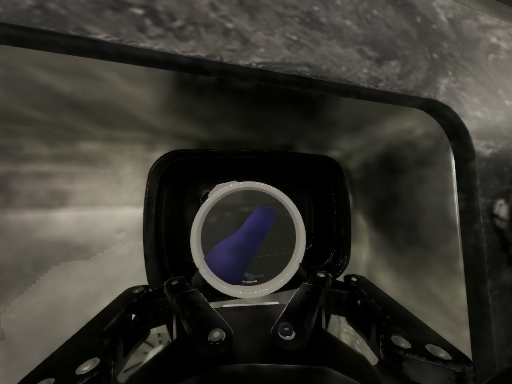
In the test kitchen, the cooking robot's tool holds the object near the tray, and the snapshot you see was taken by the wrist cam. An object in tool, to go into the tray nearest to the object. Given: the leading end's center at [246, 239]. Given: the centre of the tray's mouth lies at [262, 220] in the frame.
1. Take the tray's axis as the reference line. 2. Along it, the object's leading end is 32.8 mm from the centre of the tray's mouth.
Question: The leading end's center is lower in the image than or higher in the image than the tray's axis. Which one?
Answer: Lower
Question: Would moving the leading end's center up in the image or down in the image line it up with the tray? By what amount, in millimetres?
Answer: 11.1 mm up
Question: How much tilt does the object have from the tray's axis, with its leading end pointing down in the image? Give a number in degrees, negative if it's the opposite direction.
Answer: -1
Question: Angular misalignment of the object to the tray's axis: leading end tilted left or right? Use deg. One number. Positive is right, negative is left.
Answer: +11
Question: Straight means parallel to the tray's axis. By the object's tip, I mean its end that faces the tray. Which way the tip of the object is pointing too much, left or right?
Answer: It points too much to the right.
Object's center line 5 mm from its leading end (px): [246, 240]
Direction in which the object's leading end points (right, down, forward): [-0.04, 0.05, 1.00]
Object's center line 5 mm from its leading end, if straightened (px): [247, 240]
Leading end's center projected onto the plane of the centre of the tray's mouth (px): [241, 232]
